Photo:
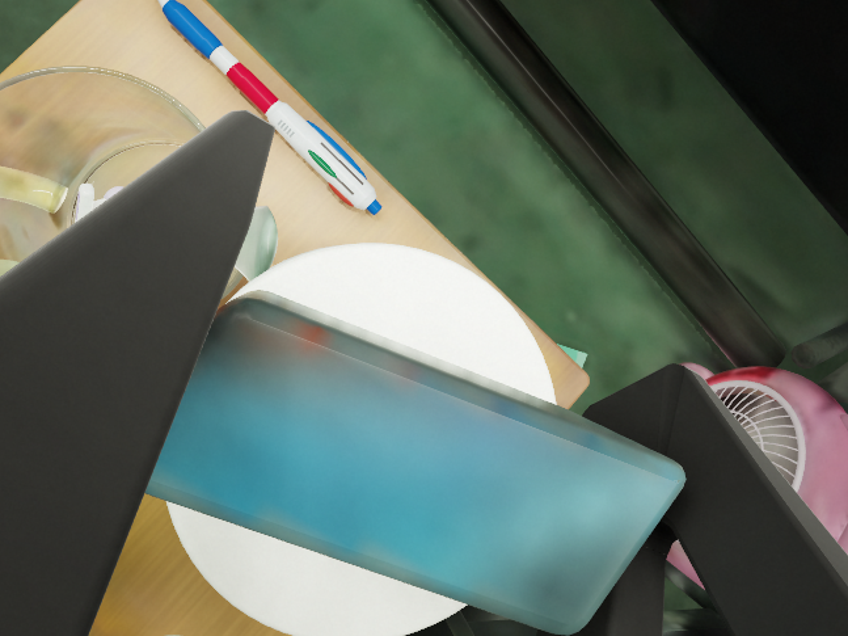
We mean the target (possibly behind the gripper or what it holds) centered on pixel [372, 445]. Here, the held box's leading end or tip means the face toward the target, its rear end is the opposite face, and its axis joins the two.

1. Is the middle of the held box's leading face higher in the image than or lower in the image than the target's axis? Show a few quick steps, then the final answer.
Leading end at [369, 406], target at [372, 445]
Gap along the axis ≈ 39.9 mm
Pushed straight on, it lands at [339, 354]
Its miss has a component of 91.7 px up in the image
Scale that way ≈ 5.74 px/mm
Offset = 91.7 / 5.74 = 16.0 mm
Answer: Higher

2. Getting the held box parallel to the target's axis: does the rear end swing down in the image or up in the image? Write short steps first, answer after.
Leading end at [369, 406]
20 mm back along its center line: [398, 452]
If it were straight, that would be at [399, 459]
The difference has a component of 6.6 px up in the image
At about 11.69 px/mm, that's 6.6 / 11.69 = 0.6 mm
Its rear end leans asin(0.6 / 20) = 2° that way, so its leading end points down in the image
Answer: Down

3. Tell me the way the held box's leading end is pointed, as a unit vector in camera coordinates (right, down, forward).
[-0.20, 0.02, 0.98]

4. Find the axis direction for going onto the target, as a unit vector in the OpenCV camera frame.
[-0.21, -0.01, 0.98]
